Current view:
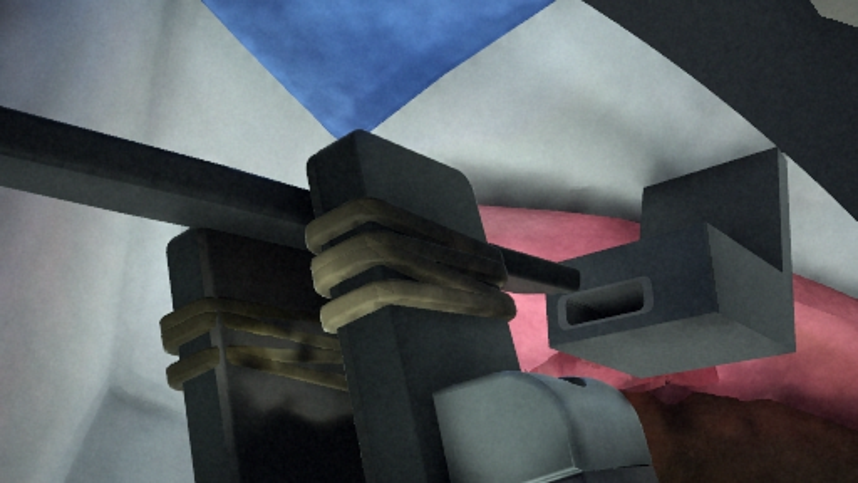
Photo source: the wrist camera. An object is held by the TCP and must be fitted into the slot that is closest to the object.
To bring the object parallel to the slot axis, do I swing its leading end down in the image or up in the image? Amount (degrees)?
5° down
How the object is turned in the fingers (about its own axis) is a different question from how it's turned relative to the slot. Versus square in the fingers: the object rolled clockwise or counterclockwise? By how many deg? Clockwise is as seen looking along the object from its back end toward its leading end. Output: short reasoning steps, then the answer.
Across its leading end, its midline runs from [553, 294] to [553, 271]
Square in the fingers, that would run from [556, 293] to [550, 272]
So it's rolled about 20° clockwise
Answer: 20° clockwise
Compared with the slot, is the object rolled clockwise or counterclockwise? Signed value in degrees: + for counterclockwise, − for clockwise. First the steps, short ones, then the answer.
Across its leading end, its midline runs from [553, 294] to [553, 271]
Matched to the slot, that would run from [555, 294] to [552, 271]
So it's rolled about 10° clockwise
Answer: -10
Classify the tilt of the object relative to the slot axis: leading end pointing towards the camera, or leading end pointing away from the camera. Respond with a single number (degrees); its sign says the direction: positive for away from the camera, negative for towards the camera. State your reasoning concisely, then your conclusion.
If it were straight, the object would be seen about 35° from end-on
It's seen about 31° from end-on
Its back end leans 35 - 31 = 4° towards the camera, so its leading end points away from the camera
Answer: 4
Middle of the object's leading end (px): [553, 283]
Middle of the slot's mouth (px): [603, 303]
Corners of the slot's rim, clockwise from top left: [564, 298], [641, 279], [645, 309], [567, 326]
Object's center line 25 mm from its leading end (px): [464, 261]
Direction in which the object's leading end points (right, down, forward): [0.61, 0.16, 0.77]
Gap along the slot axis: 15.4 mm
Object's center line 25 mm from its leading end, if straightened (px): [459, 242]
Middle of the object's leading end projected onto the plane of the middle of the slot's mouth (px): [600, 303]
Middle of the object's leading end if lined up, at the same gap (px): [556, 283]
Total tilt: 7°
